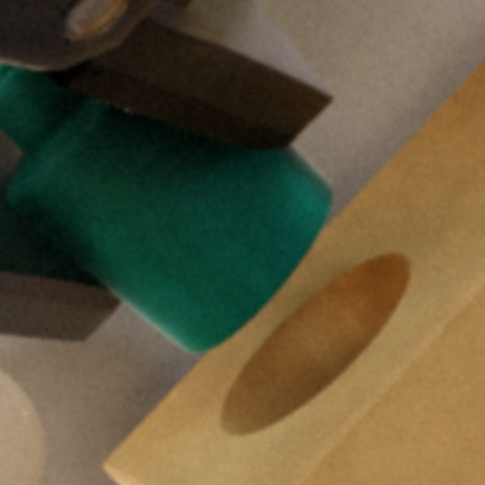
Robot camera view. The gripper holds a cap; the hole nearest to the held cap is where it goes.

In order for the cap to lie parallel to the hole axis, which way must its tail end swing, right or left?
Right

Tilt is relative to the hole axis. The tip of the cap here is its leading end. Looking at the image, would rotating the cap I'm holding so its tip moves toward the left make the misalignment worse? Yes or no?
No

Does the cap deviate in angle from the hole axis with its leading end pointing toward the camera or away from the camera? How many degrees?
Toward, 1.2°

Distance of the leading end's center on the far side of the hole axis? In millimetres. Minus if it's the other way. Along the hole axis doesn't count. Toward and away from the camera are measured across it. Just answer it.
5.9

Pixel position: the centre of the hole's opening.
(314, 343)

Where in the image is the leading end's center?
(263, 270)

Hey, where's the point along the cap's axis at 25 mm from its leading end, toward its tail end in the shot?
(38, 70)

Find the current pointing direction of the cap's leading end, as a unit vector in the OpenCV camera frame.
[0.73, 0.62, 0.27]

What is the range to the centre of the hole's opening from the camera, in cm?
17.4 cm

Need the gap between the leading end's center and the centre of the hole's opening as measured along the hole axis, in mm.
5.6 mm

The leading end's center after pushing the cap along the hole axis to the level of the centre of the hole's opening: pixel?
(306, 317)
